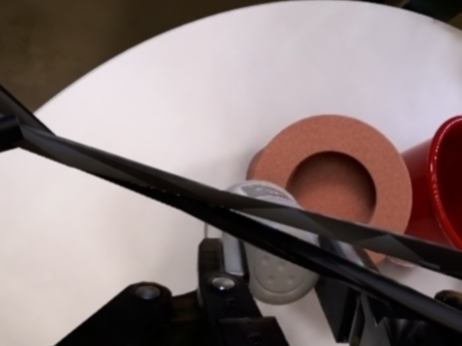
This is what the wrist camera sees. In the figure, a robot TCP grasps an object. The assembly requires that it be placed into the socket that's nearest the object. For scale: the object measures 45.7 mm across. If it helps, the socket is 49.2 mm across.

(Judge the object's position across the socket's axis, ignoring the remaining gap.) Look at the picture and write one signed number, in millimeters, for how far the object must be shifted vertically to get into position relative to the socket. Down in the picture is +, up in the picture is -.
-10.4 mm

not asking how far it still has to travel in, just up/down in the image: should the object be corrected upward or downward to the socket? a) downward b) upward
b

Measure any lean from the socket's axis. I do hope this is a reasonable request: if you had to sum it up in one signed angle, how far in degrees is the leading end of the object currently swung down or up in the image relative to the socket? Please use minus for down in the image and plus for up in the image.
-4°

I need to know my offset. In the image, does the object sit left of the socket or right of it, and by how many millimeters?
Left of it, 30.7 mm

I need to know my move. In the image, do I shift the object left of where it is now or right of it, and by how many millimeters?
Right of it, 30.7 mm

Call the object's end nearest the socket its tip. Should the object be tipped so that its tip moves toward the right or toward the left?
Its tip should move toward the right.

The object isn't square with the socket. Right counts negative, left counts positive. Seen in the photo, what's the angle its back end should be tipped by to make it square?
20°

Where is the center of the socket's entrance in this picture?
(330, 197)

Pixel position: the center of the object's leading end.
(253, 230)

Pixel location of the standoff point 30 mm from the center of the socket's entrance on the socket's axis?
(325, 206)

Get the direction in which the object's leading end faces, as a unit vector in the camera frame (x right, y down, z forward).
[0.03, -0.17, 0.99]

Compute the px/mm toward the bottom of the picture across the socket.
1.9

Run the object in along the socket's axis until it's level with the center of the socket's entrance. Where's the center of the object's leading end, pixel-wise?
(272, 212)
